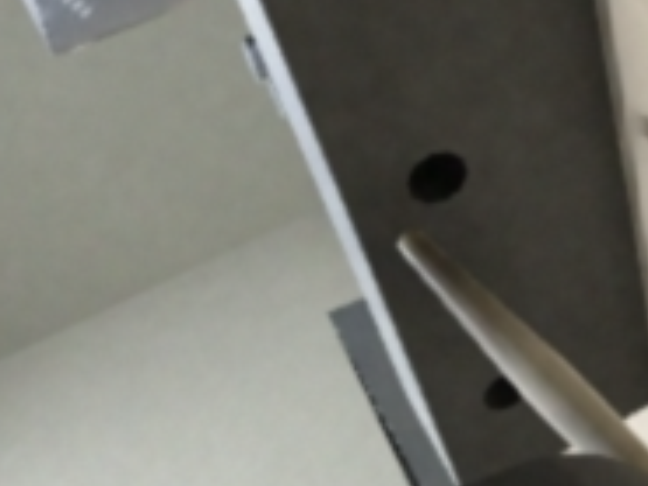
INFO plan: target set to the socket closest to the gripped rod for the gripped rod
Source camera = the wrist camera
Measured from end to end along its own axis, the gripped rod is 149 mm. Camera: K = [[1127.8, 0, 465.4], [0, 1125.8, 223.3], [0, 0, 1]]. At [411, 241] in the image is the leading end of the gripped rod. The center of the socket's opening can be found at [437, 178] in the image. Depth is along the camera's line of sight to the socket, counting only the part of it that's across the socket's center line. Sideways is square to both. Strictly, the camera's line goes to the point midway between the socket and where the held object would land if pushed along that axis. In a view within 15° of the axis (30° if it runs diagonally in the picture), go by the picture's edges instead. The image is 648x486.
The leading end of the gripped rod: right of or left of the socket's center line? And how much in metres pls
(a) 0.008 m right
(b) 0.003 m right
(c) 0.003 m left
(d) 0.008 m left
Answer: d
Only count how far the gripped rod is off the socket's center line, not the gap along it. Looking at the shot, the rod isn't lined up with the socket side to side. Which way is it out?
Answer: Left
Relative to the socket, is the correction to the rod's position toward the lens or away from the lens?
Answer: Toward the lens
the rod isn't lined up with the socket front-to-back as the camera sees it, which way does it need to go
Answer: forward, toward the camera
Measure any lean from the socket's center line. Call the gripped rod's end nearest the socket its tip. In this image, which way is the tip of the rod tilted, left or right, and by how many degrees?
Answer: Left, 7.2 degrees
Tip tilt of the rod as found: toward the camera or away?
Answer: As found, the tip is tilted 5.1° away from the camera.
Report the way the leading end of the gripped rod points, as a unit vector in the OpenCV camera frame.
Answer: [-0.47, -0.44, 0.77]
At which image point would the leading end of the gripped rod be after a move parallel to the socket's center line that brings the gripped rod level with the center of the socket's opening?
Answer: [401, 227]
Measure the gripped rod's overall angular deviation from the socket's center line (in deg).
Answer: 8.8°
